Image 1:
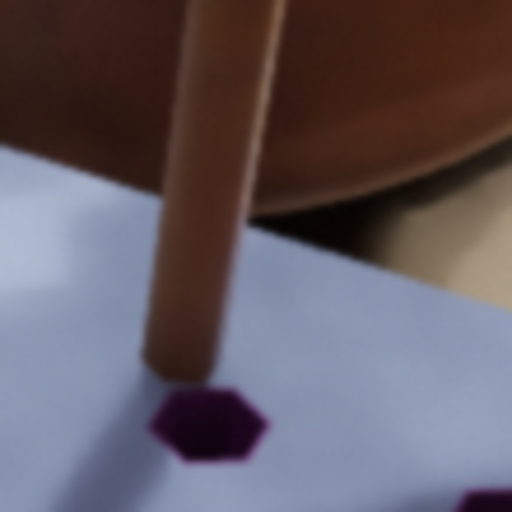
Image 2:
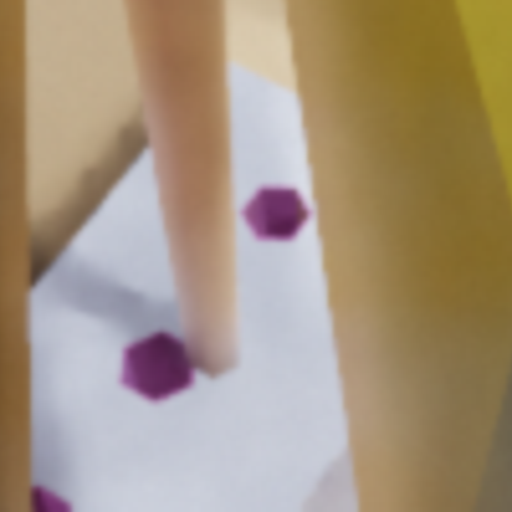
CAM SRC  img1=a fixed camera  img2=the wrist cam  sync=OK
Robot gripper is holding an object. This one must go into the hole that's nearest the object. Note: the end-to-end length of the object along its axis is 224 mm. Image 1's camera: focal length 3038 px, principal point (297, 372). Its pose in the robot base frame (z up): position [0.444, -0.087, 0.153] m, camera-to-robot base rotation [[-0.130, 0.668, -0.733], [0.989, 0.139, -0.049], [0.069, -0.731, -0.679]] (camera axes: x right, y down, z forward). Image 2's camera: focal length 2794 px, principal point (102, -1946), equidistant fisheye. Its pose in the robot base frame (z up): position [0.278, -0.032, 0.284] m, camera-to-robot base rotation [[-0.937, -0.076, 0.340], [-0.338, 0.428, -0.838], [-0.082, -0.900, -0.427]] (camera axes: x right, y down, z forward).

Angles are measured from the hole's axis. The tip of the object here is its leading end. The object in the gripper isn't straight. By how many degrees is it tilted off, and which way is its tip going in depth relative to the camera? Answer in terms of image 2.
5°, tip away from the camera
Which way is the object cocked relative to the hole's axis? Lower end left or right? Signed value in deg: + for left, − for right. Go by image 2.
1
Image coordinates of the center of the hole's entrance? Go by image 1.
(209, 425)
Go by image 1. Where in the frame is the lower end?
(181, 360)
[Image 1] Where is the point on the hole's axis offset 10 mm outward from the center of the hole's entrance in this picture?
(218, 294)
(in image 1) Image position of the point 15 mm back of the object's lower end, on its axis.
(213, 153)
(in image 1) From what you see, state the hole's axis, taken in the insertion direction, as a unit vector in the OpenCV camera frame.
[-0.07, 0.73, 0.68]
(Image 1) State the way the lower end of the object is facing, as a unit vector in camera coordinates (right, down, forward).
[-0.14, 0.76, 0.64]
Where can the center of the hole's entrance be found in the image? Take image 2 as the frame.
(158, 366)
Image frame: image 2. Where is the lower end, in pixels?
(214, 354)
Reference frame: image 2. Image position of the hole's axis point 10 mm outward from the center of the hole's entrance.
(150, 334)
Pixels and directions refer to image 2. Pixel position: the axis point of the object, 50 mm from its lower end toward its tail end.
(199, 211)
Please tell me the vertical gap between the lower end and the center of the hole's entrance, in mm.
0.8 mm
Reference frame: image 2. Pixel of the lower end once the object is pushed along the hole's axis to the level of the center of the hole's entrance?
(215, 356)
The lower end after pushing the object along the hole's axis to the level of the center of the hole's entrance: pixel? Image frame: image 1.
(180, 370)
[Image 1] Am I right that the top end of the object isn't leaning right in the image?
No
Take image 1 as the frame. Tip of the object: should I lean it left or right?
Right.
